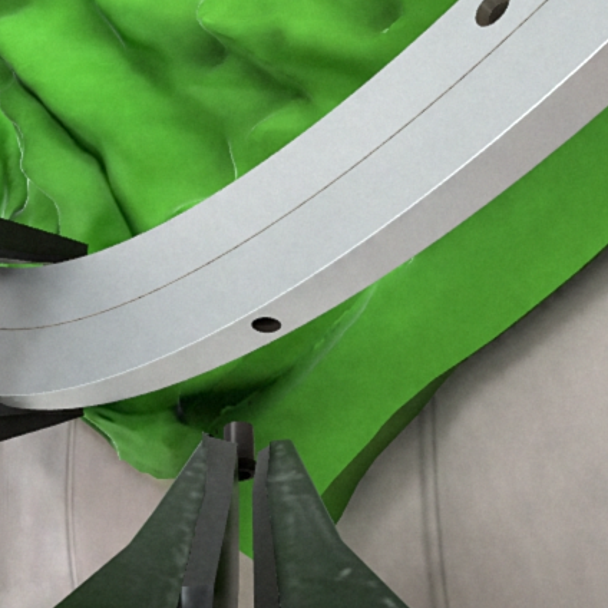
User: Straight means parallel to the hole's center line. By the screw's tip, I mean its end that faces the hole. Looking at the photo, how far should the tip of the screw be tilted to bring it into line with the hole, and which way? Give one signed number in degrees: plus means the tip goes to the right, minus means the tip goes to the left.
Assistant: 4.7°

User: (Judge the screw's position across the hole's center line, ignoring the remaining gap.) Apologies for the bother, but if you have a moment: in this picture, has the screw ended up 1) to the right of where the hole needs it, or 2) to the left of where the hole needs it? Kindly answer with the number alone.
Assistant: 2

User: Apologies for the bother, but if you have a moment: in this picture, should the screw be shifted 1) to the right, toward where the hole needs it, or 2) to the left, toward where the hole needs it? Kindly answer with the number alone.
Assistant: 1

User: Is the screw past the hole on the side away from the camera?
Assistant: Yes

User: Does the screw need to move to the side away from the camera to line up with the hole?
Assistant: No

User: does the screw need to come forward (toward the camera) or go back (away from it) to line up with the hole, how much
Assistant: forward, 1.7 mm
